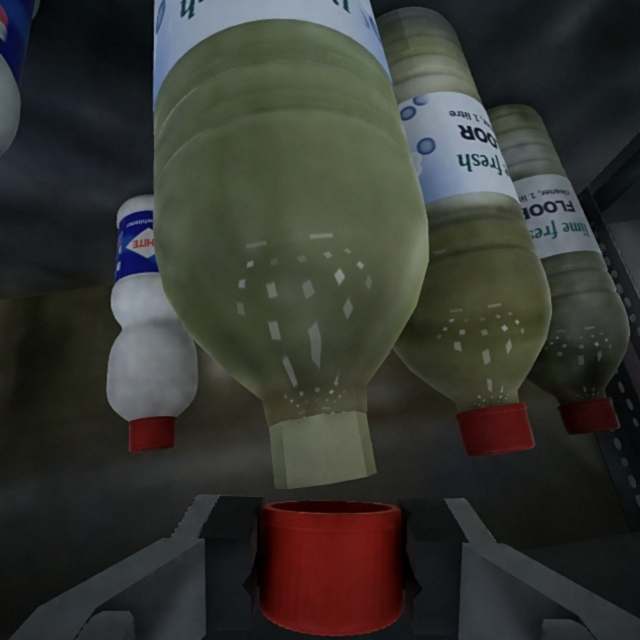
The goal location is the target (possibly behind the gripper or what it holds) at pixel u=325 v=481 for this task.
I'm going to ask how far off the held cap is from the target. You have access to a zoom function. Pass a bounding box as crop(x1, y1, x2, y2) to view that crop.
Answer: crop(180, 390, 430, 640)
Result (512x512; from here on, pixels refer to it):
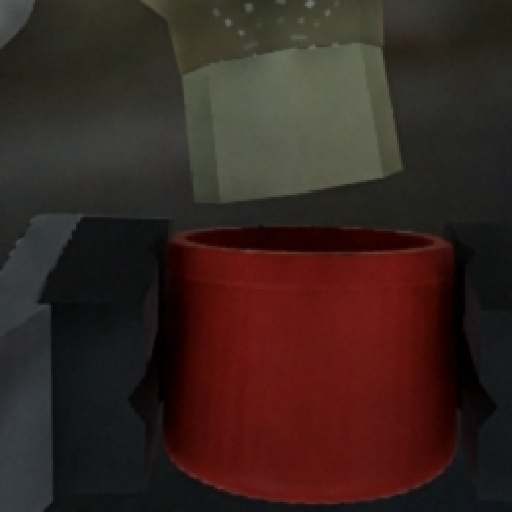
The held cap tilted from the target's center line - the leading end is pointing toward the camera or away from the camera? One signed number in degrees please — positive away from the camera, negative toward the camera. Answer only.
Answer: +1
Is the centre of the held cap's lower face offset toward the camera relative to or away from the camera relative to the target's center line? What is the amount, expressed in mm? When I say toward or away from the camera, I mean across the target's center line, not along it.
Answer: Unclear from this view: somewhere between 19.0 mm toward and 1.0 mm toward. I'd look again from closer, or from another side.
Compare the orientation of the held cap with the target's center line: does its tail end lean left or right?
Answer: left
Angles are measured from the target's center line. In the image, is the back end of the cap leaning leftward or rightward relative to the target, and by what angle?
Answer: Leftward, 9°
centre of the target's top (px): (298, 186)
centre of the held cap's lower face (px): (309, 237)
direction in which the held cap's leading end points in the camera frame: [0.01, -0.93, 0.36]
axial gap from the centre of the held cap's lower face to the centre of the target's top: 4.8 mm
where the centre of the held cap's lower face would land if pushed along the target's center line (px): (302, 190)
